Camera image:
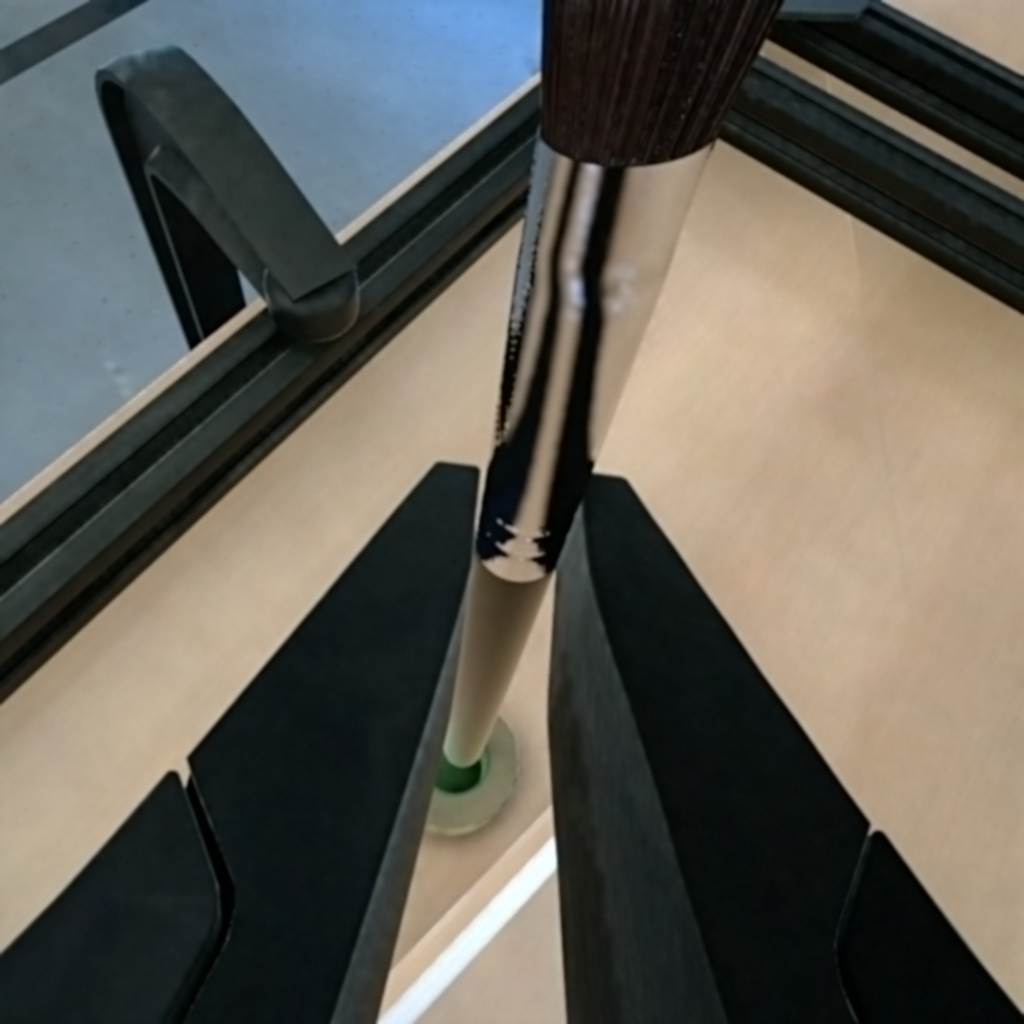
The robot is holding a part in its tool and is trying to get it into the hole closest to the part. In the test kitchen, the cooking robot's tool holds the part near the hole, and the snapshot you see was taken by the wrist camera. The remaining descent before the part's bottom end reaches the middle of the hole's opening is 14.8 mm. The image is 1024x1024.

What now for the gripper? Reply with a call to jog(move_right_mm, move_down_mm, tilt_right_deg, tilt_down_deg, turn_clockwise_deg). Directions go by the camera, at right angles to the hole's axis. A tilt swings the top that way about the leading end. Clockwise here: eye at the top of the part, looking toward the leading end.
jog(-0.4, -0.5, 0, 2, 0)
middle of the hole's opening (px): (455, 760)
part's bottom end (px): (462, 749)
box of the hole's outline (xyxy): [423, 728, 486, 793]
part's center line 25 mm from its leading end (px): (472, 714)
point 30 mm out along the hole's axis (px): (466, 728)
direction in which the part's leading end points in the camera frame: [-0.11, 0.47, 0.88]
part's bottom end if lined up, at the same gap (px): (460, 746)
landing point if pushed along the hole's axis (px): (457, 763)
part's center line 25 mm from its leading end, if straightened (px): (473, 719)
